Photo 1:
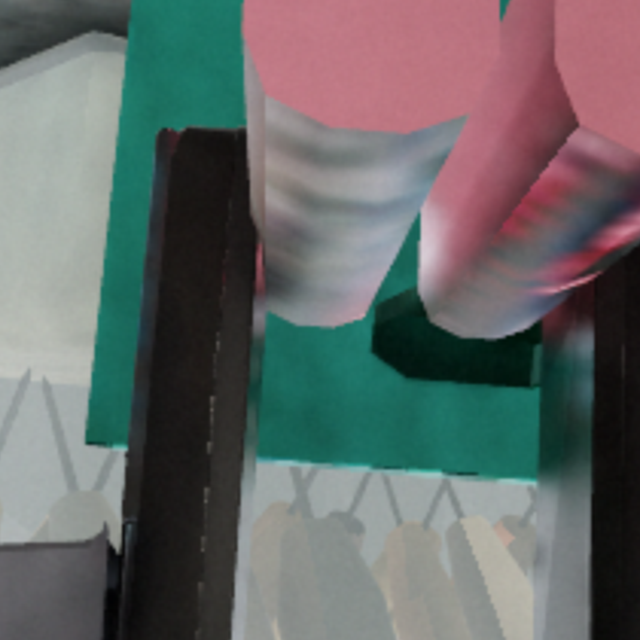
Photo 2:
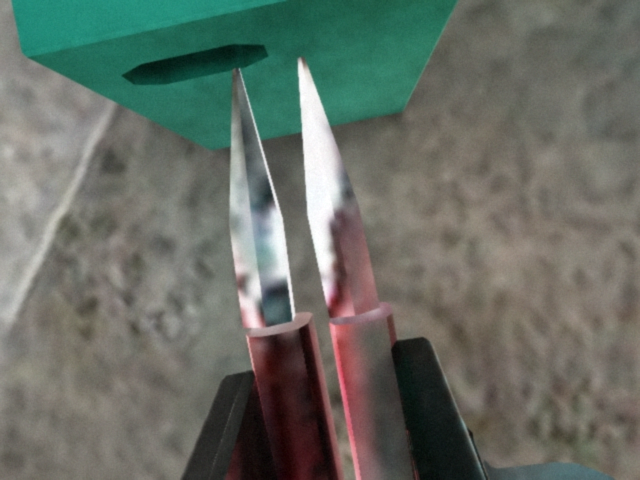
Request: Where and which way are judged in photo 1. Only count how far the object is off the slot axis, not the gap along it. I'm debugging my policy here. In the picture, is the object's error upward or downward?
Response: Upward
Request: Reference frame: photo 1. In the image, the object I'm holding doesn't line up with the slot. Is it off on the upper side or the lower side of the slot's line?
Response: upper
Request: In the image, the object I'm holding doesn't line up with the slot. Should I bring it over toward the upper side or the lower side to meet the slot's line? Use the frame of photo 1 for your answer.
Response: lower
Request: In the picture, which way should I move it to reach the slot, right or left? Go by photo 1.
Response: right
